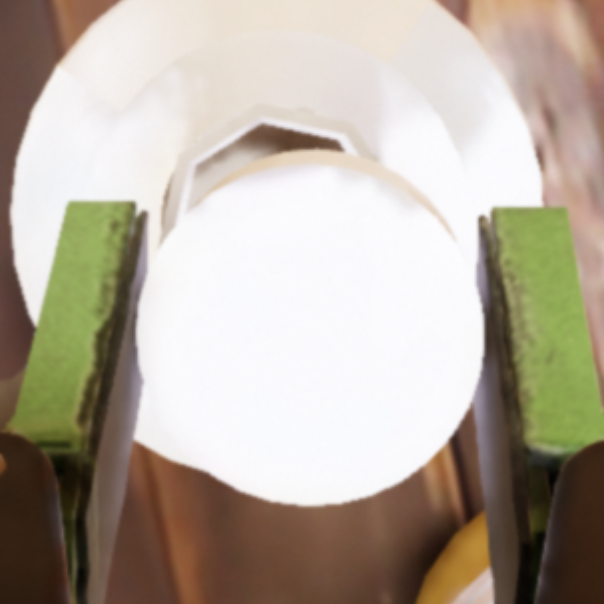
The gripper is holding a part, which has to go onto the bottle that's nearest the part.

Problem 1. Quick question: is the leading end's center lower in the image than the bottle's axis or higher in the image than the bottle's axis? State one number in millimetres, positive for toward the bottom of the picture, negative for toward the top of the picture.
8.1
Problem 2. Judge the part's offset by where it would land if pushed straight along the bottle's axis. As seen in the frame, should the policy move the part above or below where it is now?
Above
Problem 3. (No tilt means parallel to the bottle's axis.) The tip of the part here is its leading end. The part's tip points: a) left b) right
b
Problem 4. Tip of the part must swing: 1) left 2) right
1
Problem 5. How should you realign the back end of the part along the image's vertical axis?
Tilt it up
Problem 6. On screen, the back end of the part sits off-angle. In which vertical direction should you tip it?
Up
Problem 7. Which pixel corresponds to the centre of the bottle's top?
x=280, y=227
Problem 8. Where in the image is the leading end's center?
x=314, y=304
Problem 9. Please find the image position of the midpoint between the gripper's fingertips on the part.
x=311, y=294
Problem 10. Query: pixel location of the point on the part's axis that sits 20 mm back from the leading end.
x=308, y=341
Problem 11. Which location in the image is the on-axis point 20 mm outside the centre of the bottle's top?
x=282, y=231
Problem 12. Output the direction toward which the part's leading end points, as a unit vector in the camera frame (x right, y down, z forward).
[0.09, -0.16, 0.98]
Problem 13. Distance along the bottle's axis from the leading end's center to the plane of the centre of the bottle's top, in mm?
Hard to tell when looking along the axis: roughly 0 to 16 mm. A side view would help.
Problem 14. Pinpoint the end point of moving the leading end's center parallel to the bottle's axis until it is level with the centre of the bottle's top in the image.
x=311, y=299
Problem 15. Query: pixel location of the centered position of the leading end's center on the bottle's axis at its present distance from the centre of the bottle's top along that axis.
x=281, y=228
